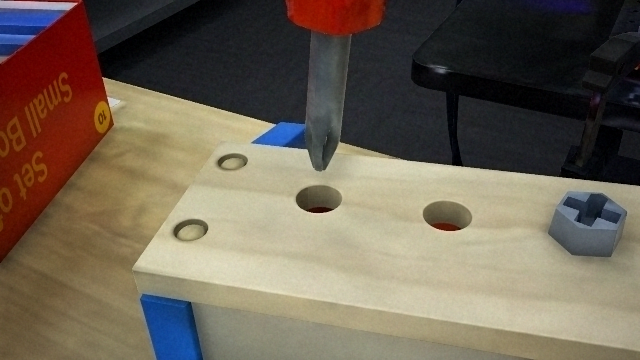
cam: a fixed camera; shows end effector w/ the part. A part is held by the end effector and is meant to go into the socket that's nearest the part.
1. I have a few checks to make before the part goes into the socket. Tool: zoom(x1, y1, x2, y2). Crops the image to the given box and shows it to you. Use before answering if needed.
zoom(230, 40, 450, 260)
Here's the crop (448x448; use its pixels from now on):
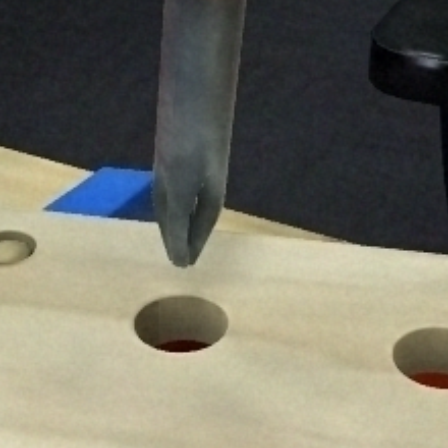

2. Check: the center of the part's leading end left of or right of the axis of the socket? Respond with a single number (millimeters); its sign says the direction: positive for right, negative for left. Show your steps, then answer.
Bottom at [182, 260], socket at [181, 322]
Gap along the axis ≈ 13.6 mm
Pushed straight in, it lands at [185, 332]
Its miss has a component of 3.5 px right
Scale that way ≈ 6.41 px/mm
Offset = 3.5 / 6.41 = 0.5 mm
Answer: 0.5

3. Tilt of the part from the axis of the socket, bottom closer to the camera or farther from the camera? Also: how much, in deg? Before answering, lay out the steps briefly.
If it were straight, the part would be seen about 55° from end-on
It's seen about 48° from end-on
Its back end leans 55 - 48 = 7° closer to the camera, so its bottom points farther from the camera
Answer: 7 degrees farther

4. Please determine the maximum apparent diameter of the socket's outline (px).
93

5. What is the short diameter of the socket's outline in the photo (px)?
57

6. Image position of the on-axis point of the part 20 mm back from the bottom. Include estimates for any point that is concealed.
[191, 153]

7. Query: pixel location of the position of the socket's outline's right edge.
[228, 320]

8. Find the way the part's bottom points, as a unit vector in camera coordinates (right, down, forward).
[-0.07, 0.73, 0.68]

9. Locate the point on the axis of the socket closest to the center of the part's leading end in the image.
[178, 250]

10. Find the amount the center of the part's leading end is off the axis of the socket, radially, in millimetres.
2.6
